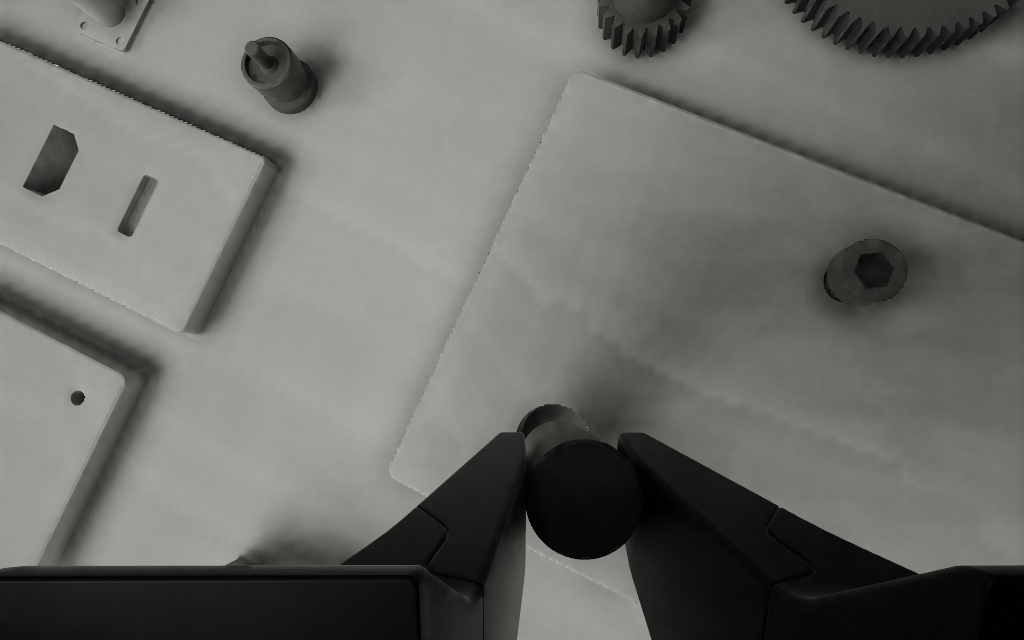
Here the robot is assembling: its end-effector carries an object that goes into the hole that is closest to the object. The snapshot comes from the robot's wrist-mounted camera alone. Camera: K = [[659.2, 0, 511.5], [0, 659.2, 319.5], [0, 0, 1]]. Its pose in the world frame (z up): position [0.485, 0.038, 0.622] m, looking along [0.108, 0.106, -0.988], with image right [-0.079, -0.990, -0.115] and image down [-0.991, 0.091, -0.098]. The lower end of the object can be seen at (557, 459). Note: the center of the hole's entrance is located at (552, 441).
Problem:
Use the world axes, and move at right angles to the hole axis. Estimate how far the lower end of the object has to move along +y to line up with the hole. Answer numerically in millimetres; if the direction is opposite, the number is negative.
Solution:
1.4
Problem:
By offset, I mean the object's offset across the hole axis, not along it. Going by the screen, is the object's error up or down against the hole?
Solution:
The error is down on the screen.
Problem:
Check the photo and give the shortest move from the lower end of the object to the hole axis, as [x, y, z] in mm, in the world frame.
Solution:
[2.8, 1.4, 0.0]
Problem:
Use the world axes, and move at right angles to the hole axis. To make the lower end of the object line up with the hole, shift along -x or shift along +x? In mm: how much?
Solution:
2.8 mm +x
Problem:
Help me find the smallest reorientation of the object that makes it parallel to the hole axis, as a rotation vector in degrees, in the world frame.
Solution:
[-7, 1, 0]
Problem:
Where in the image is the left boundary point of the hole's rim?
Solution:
(515, 441)
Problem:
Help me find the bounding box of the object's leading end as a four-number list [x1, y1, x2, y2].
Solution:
[519, 420, 596, 498]
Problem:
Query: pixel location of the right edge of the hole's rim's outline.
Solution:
(590, 442)
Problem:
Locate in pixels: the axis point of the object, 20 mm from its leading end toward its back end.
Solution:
(566, 471)
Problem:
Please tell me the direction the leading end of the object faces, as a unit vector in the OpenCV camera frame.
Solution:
[0.00, 0.10, 1.00]
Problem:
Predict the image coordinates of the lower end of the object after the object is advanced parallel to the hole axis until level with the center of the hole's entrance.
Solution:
(560, 454)
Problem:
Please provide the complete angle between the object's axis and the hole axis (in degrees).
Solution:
7
